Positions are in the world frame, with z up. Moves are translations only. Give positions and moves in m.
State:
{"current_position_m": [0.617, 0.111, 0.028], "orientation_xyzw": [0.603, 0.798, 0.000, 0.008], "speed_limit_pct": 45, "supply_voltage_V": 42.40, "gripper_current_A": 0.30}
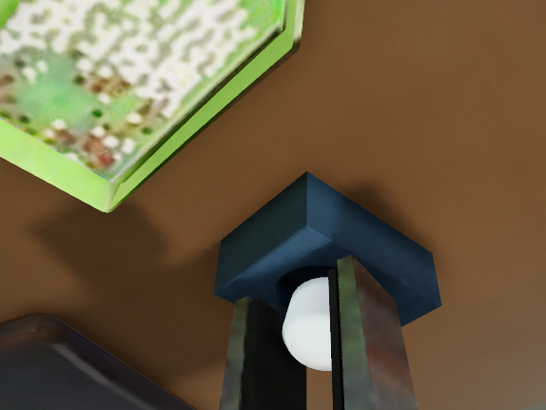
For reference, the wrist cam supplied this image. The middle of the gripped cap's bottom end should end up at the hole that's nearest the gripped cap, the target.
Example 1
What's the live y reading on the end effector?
0.111
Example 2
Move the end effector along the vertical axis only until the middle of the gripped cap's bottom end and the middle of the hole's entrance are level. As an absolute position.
[0.617, 0.111, 0.022]
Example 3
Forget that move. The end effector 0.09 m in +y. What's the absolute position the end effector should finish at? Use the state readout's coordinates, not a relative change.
[0.617, 0.201, 0.028]
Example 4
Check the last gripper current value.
0.30 A
